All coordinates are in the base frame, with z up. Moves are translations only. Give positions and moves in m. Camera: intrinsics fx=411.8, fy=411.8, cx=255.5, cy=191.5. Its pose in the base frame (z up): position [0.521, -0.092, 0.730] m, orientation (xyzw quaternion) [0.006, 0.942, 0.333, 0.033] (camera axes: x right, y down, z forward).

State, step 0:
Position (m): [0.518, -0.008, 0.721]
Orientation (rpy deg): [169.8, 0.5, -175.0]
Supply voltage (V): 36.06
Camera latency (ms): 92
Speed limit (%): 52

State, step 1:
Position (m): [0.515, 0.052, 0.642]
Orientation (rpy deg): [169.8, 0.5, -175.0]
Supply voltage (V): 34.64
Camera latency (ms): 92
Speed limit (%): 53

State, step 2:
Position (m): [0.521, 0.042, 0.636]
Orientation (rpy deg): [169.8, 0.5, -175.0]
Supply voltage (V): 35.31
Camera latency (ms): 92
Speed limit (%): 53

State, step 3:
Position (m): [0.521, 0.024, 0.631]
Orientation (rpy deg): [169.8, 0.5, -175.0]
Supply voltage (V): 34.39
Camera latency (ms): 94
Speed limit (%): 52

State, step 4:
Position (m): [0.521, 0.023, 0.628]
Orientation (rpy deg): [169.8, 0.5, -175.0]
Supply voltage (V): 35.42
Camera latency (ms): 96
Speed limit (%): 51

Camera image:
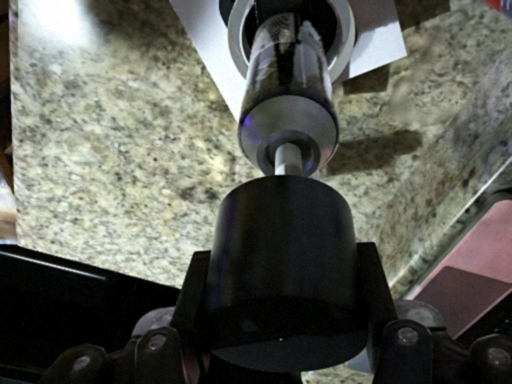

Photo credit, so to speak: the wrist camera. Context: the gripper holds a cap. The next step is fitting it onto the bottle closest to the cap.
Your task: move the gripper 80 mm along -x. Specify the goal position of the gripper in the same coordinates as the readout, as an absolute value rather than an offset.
[0.441, 0.023, 0.628]

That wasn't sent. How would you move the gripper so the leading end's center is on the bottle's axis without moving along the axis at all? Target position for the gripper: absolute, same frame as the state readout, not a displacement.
[0.519, 0.023, 0.628]

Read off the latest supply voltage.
35.42 V

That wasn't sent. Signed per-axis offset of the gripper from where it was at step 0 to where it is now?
[0.003, 0.031, -0.093]
